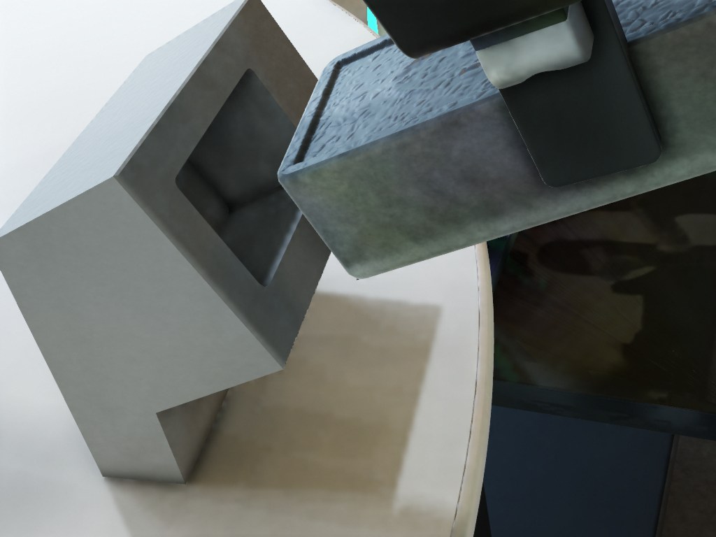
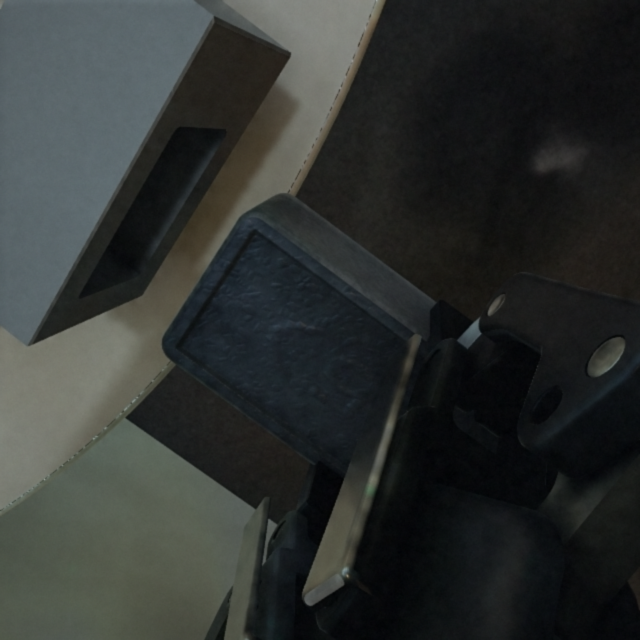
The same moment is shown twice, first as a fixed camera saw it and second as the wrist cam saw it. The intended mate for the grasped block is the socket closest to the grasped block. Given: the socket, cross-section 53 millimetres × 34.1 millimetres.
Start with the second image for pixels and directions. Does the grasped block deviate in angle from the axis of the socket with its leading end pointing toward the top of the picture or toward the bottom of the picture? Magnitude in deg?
1° down
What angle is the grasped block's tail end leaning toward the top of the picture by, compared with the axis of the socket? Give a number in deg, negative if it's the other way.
1
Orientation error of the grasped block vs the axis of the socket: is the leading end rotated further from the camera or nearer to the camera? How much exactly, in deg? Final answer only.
4° nearer
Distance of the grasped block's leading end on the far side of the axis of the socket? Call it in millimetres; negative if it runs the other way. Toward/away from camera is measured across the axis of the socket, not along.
6.9
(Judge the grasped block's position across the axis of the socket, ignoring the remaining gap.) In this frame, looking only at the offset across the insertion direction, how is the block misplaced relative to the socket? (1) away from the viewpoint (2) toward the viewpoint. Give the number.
1
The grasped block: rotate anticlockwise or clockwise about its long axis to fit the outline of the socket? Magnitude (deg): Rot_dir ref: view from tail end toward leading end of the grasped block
3° clockwise
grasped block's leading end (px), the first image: [334, 168]
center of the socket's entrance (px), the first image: [257, 172]
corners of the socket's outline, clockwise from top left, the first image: [249, 65], [324, 165], [266, 291], [172, 181]
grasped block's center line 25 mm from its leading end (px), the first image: [427, 132]
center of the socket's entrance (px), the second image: [155, 211]
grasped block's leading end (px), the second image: [218, 264]
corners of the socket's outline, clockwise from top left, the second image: [177, 126], [229, 129], [139, 275], [76, 300]
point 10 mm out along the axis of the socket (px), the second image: [185, 234]
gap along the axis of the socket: 20.8 mm
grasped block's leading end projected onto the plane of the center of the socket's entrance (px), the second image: [159, 219]
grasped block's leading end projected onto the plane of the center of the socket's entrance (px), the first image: [267, 199]
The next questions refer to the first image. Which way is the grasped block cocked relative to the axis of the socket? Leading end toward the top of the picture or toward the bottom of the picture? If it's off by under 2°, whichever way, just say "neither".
up
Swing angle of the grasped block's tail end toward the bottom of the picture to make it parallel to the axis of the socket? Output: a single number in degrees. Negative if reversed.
-4
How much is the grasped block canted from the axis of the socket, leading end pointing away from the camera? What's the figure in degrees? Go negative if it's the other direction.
-1
